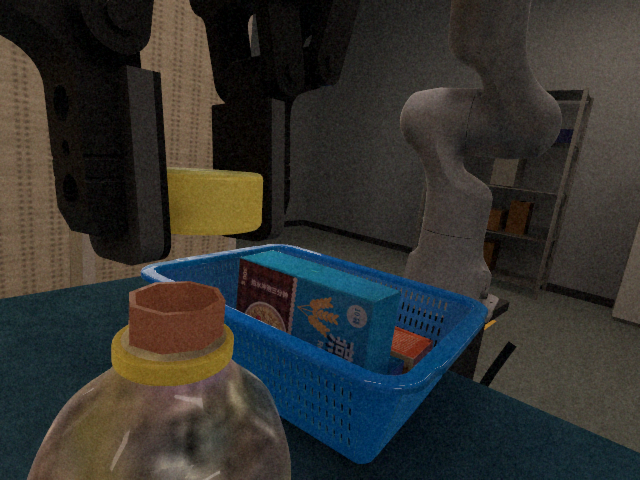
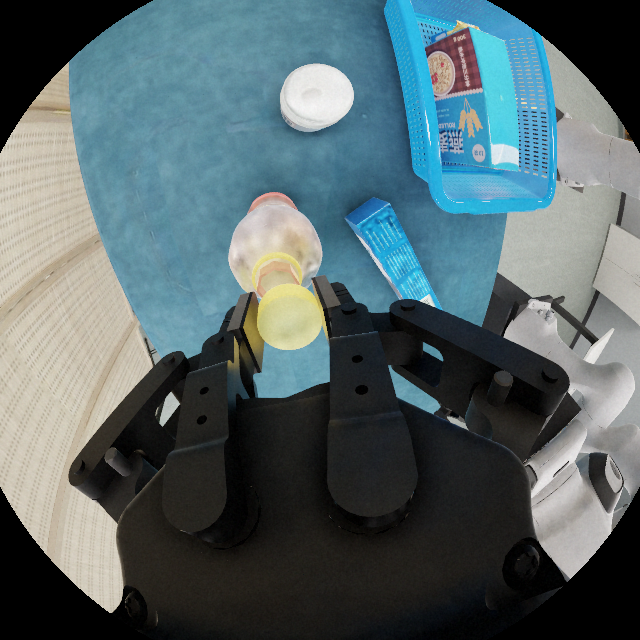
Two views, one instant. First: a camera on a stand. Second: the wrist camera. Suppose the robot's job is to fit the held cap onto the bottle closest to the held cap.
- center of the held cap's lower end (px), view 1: [201, 225]
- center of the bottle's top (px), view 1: [177, 296]
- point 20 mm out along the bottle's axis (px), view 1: [181, 220]
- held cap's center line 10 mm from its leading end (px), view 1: [202, 185]
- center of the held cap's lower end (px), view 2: [288, 310]
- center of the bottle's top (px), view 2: [277, 287]
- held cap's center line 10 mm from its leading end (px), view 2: [289, 321]
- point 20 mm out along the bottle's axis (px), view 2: [279, 306]
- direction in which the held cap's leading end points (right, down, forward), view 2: [-0.17, -0.52, 0.84]
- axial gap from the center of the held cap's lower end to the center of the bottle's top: 19.1 mm
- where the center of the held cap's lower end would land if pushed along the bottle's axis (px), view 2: [285, 291]
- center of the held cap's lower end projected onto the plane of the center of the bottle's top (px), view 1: [197, 297]
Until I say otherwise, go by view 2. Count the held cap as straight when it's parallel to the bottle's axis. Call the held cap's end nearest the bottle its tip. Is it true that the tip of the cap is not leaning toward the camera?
Yes
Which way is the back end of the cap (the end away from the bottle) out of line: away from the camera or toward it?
Toward it
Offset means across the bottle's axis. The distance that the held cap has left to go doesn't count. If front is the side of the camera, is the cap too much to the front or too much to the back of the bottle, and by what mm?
Too much to the back, 3.2 mm.
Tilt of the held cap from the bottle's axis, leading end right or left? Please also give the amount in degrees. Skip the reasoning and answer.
1.0 deg right
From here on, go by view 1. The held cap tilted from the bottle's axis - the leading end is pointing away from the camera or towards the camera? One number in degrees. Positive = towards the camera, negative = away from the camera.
2.4
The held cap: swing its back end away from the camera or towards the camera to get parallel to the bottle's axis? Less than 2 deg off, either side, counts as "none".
towards
